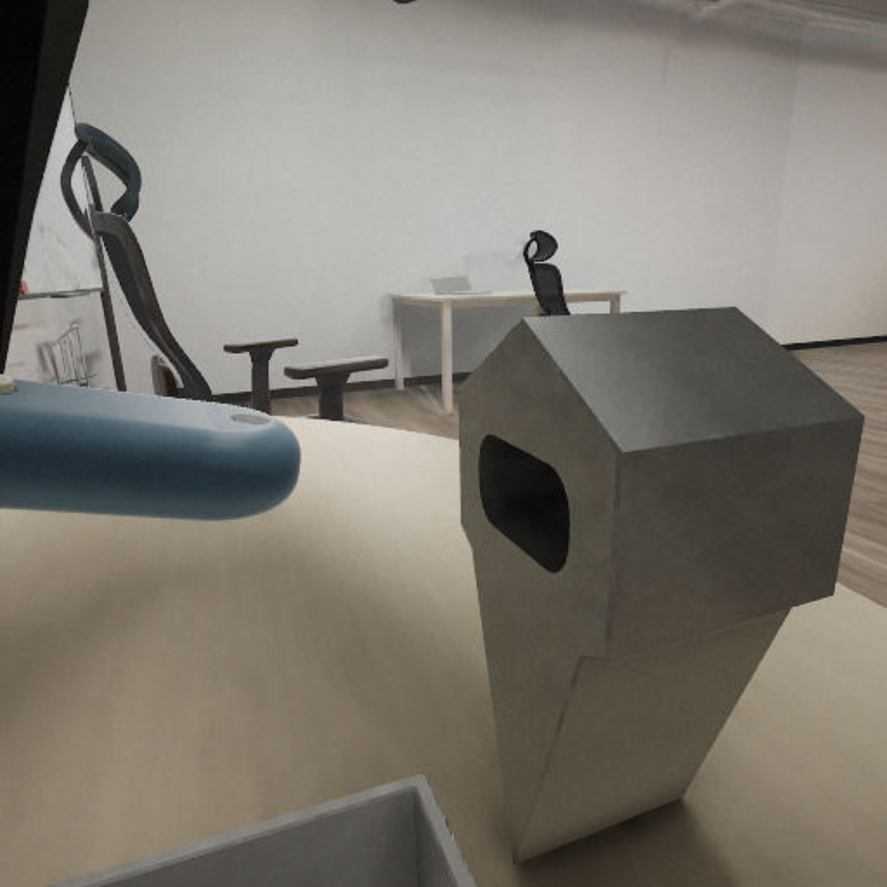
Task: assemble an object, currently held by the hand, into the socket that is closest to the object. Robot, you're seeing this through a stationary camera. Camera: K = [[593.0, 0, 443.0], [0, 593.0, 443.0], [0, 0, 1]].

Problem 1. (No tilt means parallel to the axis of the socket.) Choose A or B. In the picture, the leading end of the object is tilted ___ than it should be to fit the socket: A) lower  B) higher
A
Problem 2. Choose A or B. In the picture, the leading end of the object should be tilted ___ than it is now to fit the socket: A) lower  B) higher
B
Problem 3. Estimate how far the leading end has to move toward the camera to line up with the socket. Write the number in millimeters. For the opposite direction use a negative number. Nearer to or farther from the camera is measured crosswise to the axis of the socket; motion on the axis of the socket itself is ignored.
2.3
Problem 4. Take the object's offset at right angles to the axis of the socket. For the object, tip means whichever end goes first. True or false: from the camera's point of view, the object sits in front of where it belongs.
False
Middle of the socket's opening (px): (517, 497)
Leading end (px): (300, 465)
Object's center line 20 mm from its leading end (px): (175, 453)
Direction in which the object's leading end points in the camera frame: [0.95, 0.11, 0.30]
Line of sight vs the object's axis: 86°
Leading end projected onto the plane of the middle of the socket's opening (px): (503, 439)
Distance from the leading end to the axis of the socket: 11.9 mm
